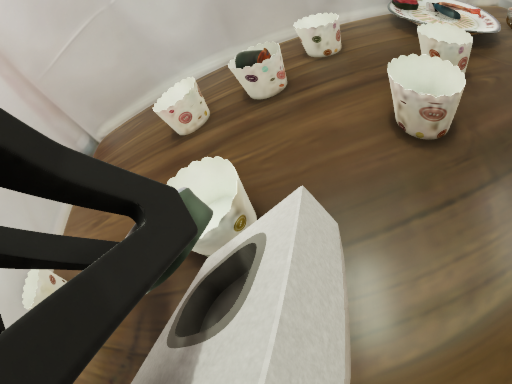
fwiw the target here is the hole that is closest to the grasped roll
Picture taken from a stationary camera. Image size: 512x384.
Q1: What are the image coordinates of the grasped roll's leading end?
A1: (176, 254)
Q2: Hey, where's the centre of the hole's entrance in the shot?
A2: (214, 290)
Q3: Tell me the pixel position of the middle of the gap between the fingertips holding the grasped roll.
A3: (159, 240)
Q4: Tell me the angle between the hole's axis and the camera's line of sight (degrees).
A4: 73
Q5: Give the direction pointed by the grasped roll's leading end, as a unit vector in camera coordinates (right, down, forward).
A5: [0.69, 0.69, 0.20]
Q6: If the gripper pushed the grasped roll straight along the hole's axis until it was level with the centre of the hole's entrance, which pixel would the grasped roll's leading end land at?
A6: (214, 287)
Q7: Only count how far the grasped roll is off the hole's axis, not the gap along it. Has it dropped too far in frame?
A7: No
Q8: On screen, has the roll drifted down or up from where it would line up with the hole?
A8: Up
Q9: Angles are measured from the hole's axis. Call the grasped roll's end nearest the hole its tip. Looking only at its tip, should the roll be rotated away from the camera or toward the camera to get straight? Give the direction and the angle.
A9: Toward the camera, 3°
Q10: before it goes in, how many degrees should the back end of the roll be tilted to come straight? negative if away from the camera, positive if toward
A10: -3°
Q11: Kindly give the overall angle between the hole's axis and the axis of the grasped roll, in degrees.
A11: 3
